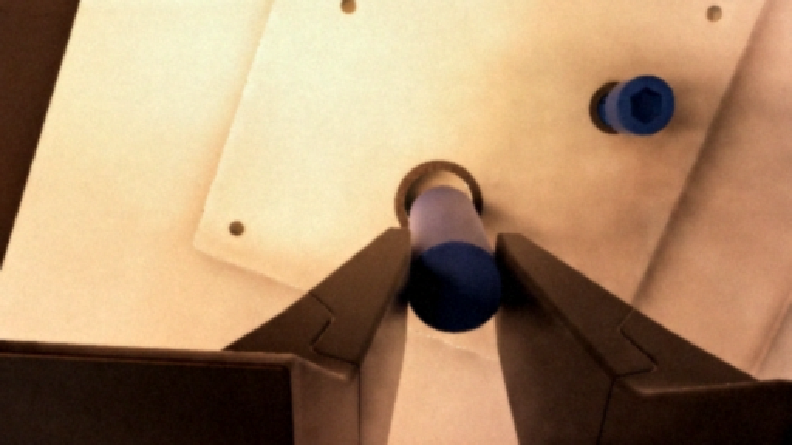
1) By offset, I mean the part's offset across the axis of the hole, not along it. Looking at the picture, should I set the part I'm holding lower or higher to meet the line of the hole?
higher

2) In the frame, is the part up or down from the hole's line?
It's down from the line in the frame.

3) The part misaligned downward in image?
Yes

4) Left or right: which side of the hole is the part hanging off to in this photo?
right

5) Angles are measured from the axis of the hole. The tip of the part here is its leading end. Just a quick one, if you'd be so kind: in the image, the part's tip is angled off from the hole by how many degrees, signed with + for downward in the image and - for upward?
-6°

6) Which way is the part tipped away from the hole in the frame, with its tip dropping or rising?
rising

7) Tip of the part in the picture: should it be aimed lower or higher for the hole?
lower
